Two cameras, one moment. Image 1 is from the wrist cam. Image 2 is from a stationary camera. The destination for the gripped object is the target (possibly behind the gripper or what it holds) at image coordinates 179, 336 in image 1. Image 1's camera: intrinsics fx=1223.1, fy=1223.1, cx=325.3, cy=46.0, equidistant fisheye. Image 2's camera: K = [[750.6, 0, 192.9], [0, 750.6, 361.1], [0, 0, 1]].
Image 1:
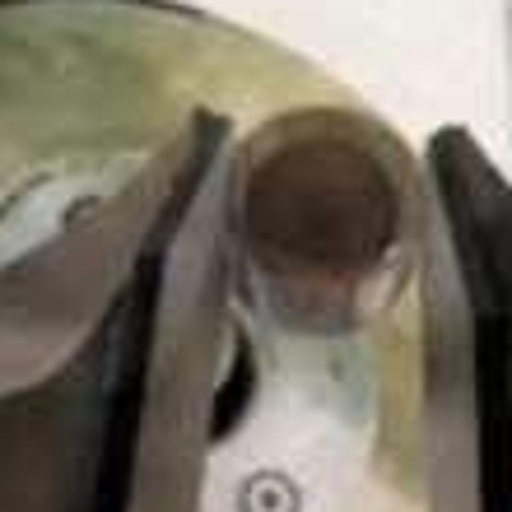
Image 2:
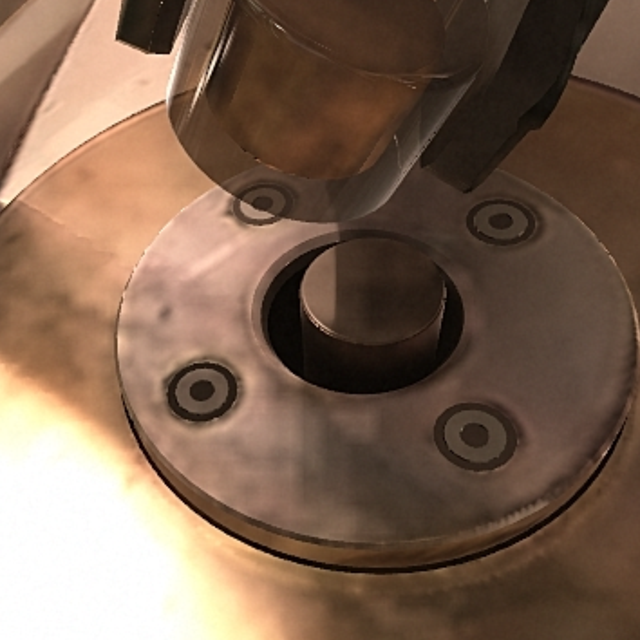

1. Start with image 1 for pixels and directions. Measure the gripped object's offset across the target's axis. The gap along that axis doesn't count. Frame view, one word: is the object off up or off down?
up
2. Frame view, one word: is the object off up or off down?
up
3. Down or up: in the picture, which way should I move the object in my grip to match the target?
down
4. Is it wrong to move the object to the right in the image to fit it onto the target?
Yes
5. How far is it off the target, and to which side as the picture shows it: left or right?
9 mm to the right
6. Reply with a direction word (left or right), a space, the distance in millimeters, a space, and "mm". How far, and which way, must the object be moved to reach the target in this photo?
left 9 mm
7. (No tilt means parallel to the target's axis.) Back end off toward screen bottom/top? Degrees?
Toward screen top, 2°
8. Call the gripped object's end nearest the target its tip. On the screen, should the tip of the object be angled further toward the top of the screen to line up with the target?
Yes
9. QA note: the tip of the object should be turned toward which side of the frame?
Left
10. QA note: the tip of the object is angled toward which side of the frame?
Right
